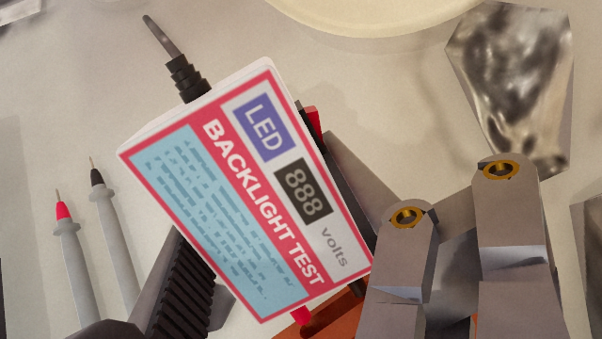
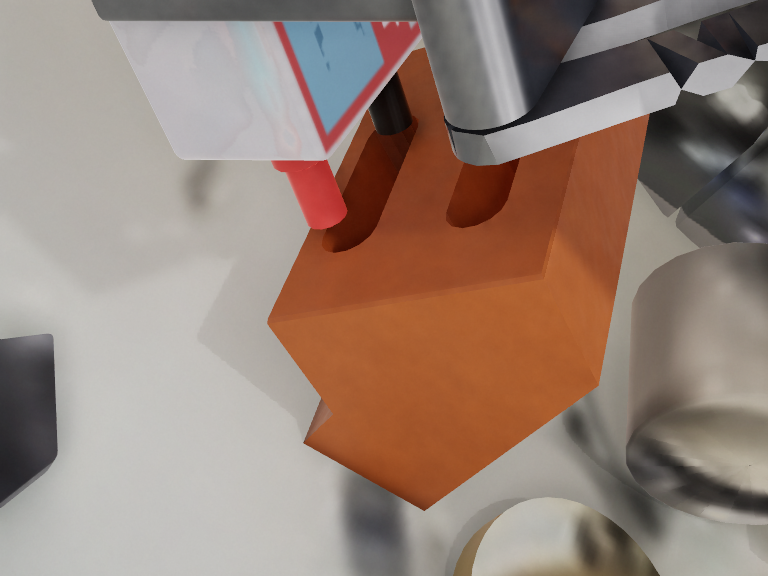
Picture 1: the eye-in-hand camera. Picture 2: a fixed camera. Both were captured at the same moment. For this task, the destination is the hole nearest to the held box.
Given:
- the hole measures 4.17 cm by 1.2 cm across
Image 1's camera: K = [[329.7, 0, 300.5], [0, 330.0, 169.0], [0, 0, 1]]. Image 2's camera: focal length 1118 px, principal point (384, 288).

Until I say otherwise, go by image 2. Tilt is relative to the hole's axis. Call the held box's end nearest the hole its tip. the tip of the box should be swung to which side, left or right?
right
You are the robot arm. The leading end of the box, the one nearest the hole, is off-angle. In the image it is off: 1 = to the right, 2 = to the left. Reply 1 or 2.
2
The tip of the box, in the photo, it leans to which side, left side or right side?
left
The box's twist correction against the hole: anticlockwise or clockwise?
The twist correction is anticlockwise.
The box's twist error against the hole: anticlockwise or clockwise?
The twist error is clockwise.
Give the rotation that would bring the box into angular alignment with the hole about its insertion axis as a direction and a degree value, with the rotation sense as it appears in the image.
anticlockwise 9 deg
